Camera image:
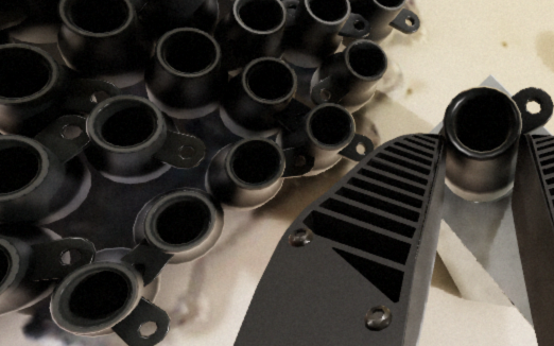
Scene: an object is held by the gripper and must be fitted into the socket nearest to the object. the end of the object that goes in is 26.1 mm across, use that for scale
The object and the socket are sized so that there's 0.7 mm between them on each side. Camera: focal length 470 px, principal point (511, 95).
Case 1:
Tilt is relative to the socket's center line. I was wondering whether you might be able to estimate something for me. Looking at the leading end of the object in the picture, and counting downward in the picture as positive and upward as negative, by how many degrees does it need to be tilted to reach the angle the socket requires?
-3°
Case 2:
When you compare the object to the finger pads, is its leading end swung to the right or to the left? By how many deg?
Right, 2°
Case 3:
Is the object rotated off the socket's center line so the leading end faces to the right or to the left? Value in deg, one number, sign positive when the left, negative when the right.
+14
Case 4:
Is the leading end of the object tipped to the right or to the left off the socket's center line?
Left
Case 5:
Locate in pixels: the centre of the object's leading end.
(480, 159)
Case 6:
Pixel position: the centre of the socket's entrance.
(484, 159)
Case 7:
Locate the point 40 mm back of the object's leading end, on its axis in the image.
(482, 123)
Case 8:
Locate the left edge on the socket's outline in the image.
(443, 160)
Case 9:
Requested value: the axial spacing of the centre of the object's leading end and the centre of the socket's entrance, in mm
4 mm
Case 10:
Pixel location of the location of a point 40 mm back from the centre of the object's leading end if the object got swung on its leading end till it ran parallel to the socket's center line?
(441, 133)
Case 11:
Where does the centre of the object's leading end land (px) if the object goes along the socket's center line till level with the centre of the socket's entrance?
(483, 161)
